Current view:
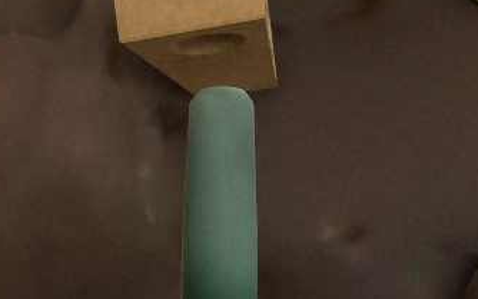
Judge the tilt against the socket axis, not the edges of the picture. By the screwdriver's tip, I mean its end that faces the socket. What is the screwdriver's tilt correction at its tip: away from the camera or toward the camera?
The tip needs 7.6° toward the camera.
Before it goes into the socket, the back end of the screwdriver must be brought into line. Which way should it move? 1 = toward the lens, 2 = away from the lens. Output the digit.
2
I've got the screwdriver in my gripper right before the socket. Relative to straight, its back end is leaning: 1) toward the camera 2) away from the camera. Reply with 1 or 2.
1
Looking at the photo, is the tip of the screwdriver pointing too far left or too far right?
It's pointing too far right.
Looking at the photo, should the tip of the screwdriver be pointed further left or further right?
It should be pointed further left.
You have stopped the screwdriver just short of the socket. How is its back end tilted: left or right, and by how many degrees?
Left, 7.7°
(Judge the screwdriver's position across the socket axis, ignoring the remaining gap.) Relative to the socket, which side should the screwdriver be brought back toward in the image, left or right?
Left
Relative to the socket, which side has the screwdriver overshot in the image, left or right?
Right
